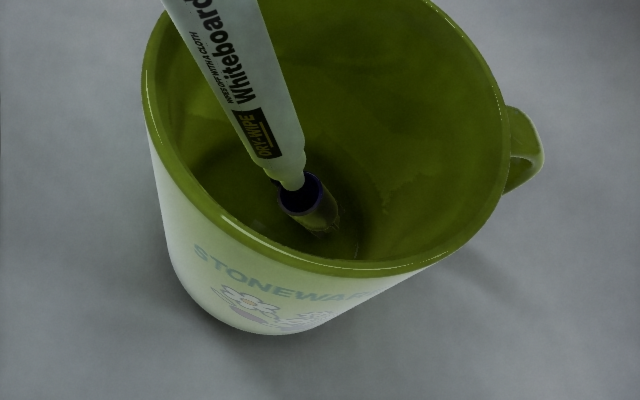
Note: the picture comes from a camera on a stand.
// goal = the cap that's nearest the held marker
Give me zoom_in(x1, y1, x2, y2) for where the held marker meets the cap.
zoom_in(250, 140, 350, 240)
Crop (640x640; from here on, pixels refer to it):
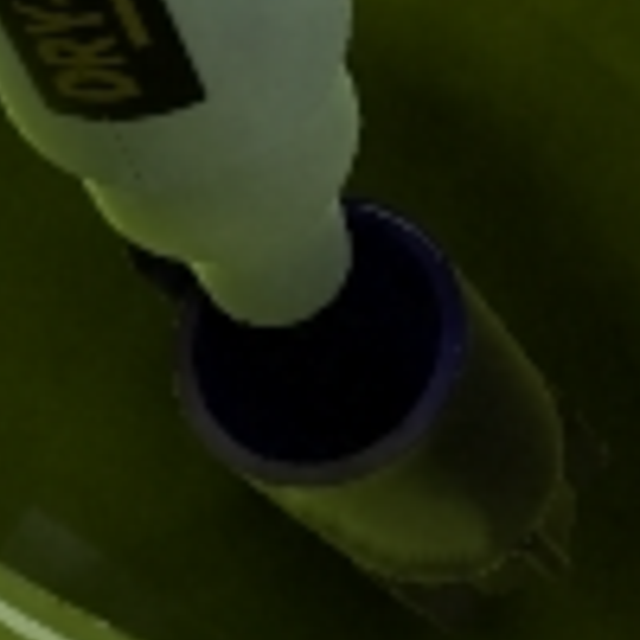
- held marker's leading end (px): (307,325)
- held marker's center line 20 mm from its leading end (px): (217,129)
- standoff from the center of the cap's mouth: 2.1 mm
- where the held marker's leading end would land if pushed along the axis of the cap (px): (320,338)
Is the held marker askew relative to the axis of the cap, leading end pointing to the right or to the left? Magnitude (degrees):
6° left
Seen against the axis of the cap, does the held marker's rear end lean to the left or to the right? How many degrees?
6° right
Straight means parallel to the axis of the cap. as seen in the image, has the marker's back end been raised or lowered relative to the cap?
it's been raised.
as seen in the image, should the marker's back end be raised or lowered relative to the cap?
it should be lowered.
